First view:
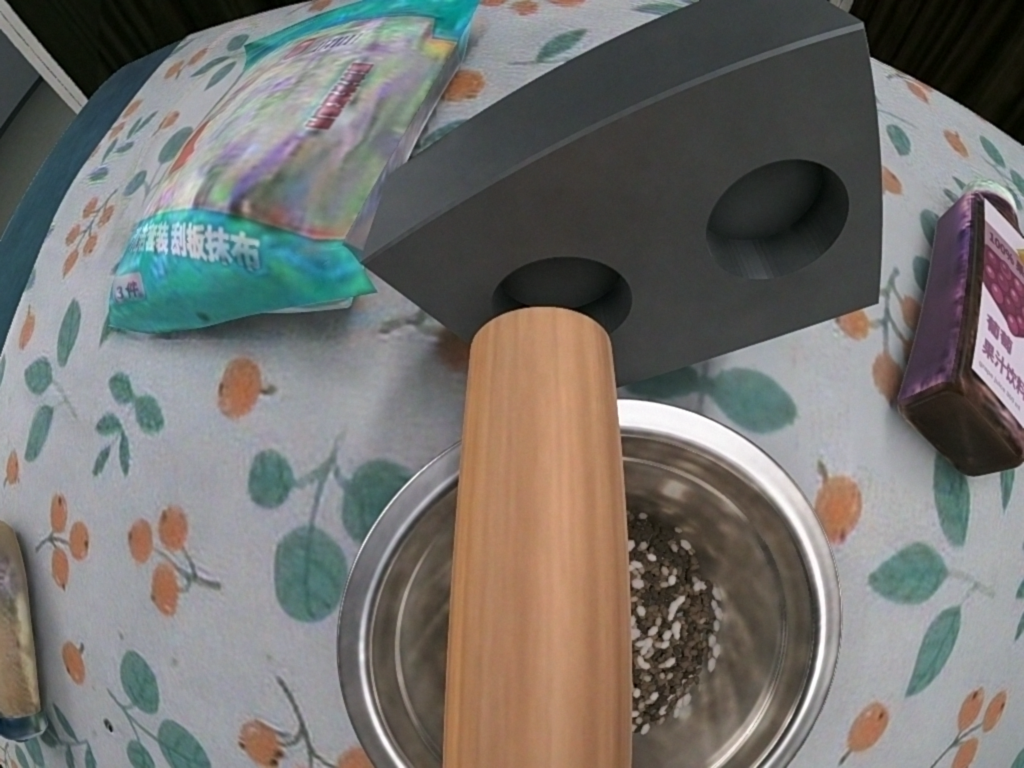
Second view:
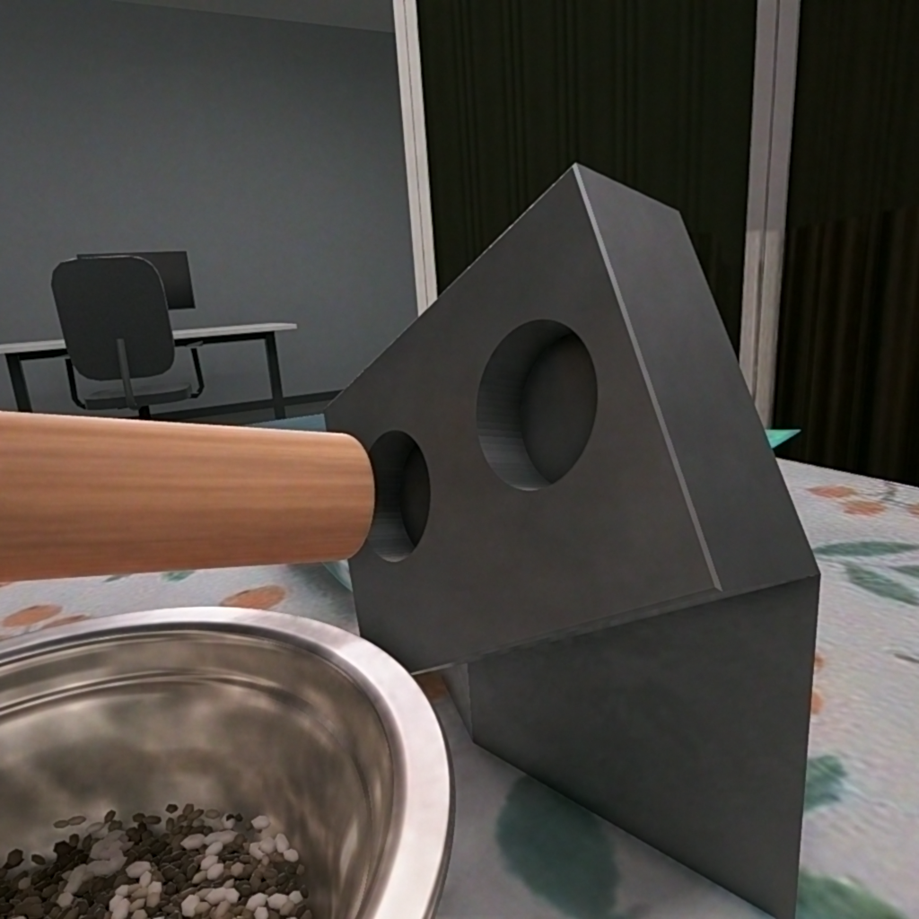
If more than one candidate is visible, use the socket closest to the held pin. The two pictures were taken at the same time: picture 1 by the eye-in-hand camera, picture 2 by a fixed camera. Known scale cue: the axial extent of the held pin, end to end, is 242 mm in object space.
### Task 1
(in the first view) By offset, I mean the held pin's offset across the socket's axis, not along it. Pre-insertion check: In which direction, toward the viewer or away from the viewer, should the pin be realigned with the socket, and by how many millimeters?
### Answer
Toward the viewer, 1 mm
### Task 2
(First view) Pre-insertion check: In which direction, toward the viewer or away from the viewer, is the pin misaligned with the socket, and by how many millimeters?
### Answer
Away from the viewer, 1 mm
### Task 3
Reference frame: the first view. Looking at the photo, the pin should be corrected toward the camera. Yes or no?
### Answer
Yes
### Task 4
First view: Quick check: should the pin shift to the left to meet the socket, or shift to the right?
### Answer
It should shift to the right.
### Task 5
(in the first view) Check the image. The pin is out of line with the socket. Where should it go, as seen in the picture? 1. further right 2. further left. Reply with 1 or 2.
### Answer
1
